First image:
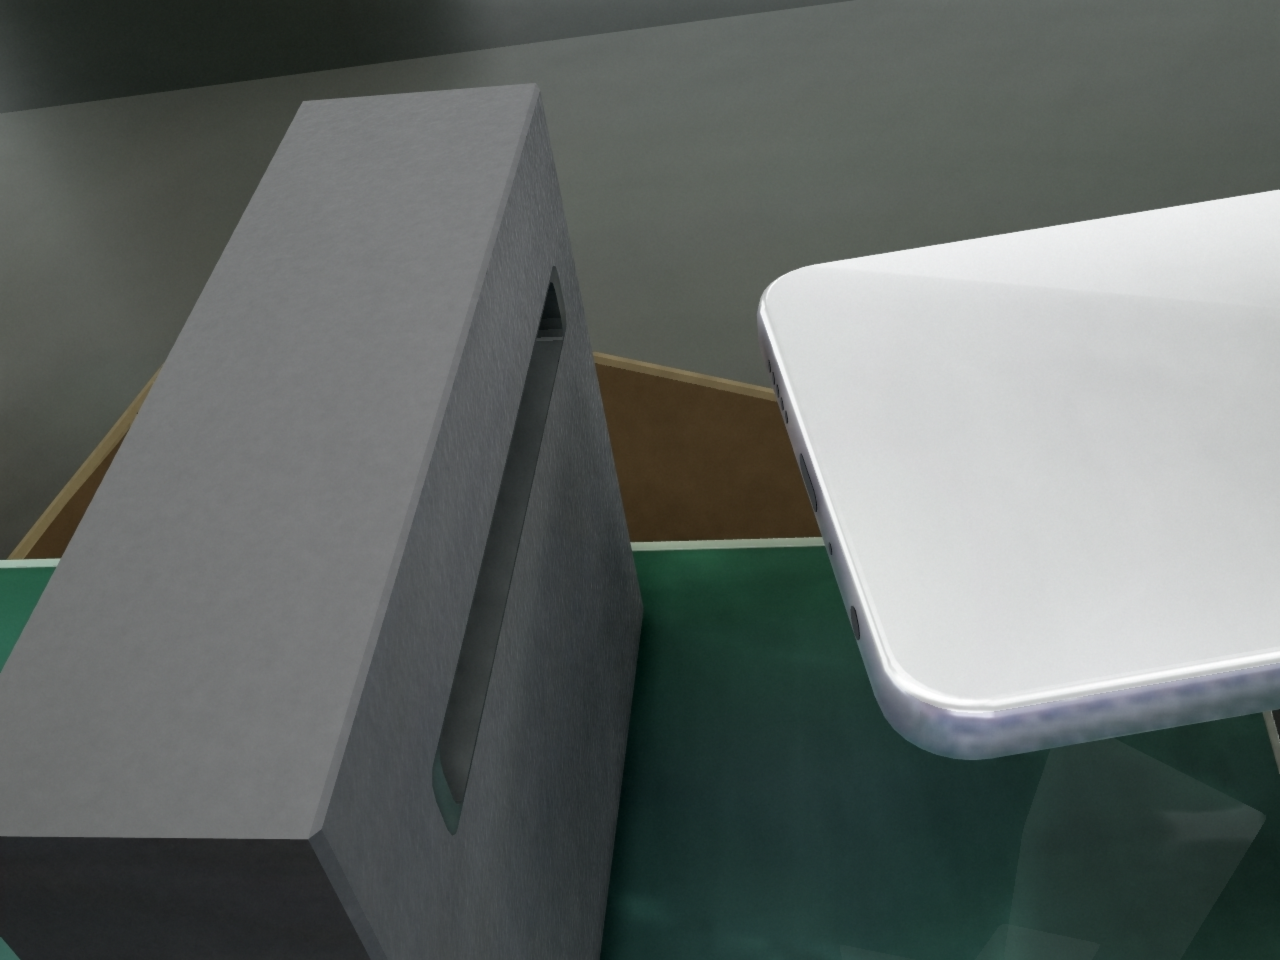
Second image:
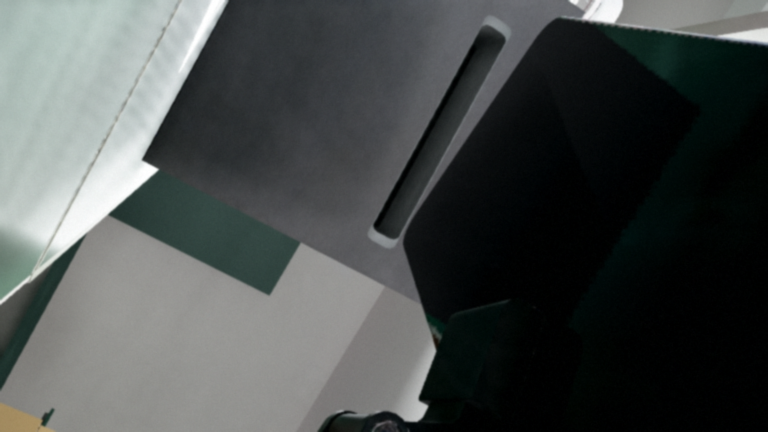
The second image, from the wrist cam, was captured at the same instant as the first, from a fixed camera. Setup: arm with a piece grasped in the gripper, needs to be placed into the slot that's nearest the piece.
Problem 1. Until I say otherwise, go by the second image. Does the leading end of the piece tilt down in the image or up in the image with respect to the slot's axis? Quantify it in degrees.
11° up

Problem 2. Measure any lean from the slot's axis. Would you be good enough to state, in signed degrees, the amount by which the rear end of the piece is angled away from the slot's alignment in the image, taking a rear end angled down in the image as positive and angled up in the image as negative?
+11°

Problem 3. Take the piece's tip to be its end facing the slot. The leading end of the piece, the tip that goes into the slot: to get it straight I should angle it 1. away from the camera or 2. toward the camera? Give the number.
2

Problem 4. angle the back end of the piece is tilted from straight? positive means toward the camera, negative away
+8°

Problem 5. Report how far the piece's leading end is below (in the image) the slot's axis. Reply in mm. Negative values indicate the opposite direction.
0.6

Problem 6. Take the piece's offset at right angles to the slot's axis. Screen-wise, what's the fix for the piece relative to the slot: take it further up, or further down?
Take it further up on the screen.

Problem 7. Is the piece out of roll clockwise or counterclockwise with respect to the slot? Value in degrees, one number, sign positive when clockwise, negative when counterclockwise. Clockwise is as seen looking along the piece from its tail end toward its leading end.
2

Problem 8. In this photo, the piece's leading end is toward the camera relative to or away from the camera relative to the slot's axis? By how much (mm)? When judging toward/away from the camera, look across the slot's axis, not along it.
2.0 mm away

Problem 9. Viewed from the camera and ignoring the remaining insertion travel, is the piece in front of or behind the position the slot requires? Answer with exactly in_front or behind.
behind
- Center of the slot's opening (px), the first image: x=512, y=505
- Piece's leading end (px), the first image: x=807, y=484
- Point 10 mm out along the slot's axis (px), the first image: x=595, y=502
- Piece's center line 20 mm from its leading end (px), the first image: x=982, y=456
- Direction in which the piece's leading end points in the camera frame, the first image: [-0.99, 0.16, -0.03]
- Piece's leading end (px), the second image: x=483, y=137
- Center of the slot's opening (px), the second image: x=439, y=132
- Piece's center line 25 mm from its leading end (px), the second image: x=504, y=157
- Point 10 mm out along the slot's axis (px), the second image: x=449, y=133
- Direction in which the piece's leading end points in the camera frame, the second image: [-0.09, -0.31, 0.95]
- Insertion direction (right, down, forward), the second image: [-0.23, -0.13, 0.96]
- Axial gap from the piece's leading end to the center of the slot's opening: 34.7 mm
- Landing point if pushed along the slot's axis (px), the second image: x=445, y=134
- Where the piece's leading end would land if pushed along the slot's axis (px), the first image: x=508, y=494

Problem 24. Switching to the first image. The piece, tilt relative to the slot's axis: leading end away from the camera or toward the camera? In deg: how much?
11° toward

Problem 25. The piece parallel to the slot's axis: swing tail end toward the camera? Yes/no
Yes
